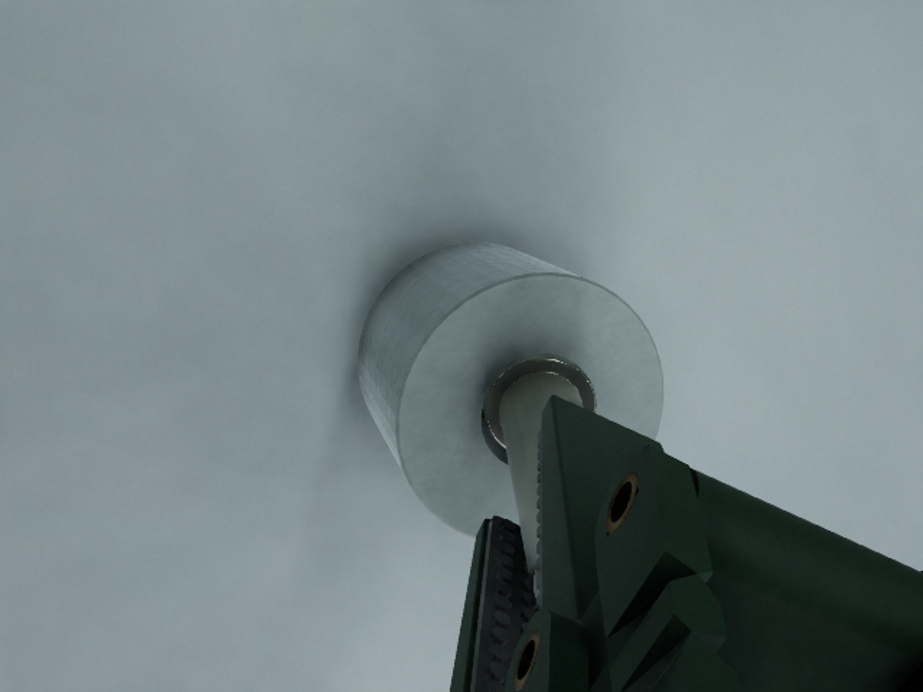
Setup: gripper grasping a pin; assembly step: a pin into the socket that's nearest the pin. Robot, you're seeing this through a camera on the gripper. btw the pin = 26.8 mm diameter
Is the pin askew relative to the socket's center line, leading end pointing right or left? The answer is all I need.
right

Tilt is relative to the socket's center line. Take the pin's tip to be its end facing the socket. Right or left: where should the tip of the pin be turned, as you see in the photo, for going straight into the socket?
left

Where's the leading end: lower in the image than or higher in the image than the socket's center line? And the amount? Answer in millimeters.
higher, 5.2 mm

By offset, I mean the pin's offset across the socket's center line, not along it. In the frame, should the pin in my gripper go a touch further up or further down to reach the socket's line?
down

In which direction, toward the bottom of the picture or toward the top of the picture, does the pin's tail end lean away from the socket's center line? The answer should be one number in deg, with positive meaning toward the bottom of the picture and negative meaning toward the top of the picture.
8

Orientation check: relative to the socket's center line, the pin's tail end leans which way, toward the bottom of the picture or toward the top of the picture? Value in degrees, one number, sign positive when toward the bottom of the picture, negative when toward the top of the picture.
8
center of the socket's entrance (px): (536, 414)
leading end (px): (538, 403)
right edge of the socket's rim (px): (590, 409)
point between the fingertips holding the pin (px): (566, 500)
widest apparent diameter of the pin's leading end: 112 px
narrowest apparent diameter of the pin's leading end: 98 px
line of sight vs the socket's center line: 29°
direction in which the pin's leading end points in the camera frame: [-0.04, -0.39, 0.92]
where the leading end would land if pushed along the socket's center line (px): (530, 395)
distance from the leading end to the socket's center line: 5.5 mm
